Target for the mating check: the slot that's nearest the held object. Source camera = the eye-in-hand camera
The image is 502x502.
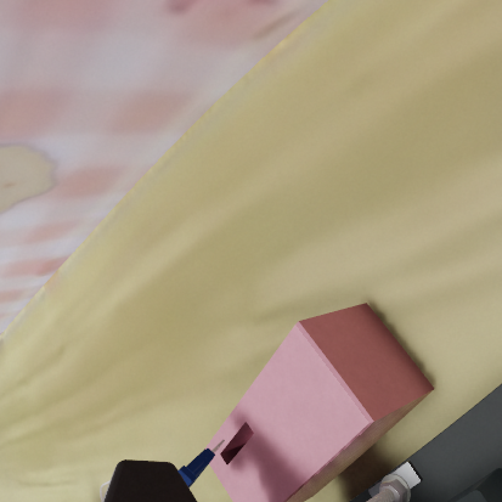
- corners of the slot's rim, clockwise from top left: (245, 421), (254, 433), (227, 465), (219, 454)
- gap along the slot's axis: 8.1 mm
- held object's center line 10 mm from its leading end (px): (192, 473)
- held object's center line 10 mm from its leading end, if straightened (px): (185, 464)
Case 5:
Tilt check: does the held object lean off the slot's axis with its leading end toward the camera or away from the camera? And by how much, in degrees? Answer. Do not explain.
away, 5°
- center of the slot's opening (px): (236, 444)
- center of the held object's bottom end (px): (214, 452)
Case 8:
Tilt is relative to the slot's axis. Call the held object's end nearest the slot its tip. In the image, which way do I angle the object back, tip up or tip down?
Tip down
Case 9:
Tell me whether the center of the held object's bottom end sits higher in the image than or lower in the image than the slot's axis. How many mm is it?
higher, 0.4 mm
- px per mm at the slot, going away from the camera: 2.1
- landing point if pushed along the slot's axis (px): (236, 442)
